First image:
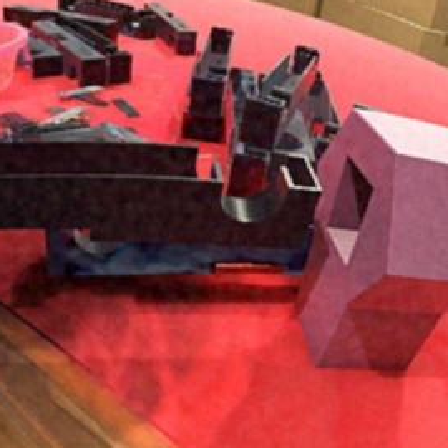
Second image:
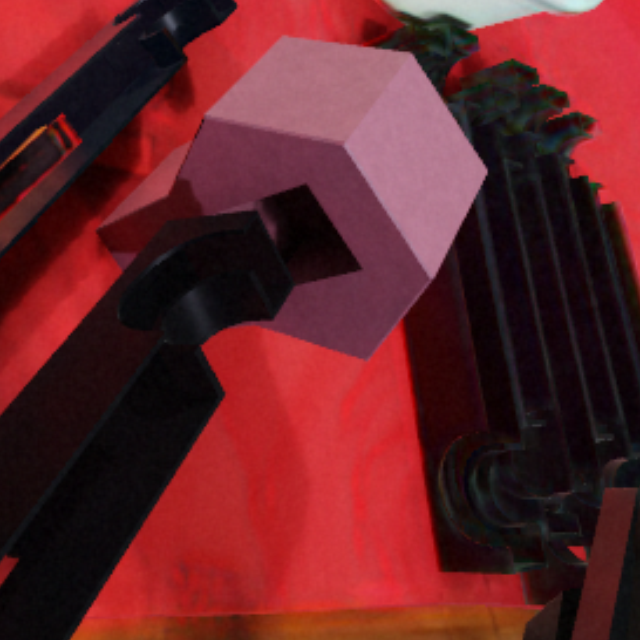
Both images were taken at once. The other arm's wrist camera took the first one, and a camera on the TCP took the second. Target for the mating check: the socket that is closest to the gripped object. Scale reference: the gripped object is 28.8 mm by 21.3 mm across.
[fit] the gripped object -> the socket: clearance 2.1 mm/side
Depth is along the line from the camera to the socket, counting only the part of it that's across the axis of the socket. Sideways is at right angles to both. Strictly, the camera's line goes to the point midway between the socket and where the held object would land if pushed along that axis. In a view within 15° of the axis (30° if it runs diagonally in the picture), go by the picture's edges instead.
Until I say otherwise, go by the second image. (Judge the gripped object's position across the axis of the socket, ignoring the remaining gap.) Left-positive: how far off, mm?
9.3 mm
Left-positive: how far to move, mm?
-9.3 mm
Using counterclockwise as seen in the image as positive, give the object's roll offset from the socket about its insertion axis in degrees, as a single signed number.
-9
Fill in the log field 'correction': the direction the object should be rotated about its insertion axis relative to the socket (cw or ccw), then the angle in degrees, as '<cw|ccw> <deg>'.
ccw 9
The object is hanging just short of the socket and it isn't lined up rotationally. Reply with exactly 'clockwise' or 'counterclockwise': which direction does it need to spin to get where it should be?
counterclockwise
